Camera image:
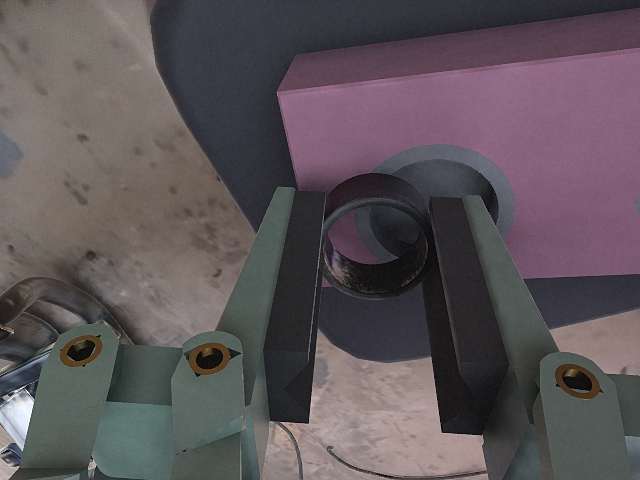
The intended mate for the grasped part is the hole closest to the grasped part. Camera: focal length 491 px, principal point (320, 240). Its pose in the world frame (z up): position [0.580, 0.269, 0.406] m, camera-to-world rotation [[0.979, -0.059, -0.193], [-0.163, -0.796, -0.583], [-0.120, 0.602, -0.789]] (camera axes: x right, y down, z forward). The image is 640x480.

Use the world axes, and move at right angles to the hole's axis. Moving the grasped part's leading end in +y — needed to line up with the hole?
No
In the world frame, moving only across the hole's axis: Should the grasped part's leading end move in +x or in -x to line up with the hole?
+x
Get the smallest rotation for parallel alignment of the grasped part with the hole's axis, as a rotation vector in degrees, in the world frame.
[7, -4, 0]
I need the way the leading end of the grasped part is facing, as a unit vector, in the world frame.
[-0.08, -0.12, -0.99]
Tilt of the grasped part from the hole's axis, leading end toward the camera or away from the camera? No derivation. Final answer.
Away
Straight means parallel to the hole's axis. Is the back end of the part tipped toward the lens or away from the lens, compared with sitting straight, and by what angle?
Toward the lens, 7.1°
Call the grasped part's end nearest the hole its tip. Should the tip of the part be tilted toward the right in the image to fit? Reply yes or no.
yes
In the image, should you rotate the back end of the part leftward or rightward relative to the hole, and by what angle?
Leftward, 4.0°
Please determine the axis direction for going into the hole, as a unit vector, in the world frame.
[0.00, 0.00, -1.00]
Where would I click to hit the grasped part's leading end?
(373, 224)
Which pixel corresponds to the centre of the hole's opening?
(432, 215)
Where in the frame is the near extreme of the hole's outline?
(433, 159)
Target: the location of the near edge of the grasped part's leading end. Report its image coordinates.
(369, 172)
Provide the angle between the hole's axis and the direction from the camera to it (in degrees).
34.5 deg
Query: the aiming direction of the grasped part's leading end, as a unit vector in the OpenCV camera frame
[0.06, -0.50, 0.87]
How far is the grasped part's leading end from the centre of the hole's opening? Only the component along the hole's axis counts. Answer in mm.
3.1 mm
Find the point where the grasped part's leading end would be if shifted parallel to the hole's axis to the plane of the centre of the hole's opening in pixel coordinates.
(373, 217)
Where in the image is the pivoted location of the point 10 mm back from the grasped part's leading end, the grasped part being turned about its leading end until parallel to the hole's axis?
(371, 247)
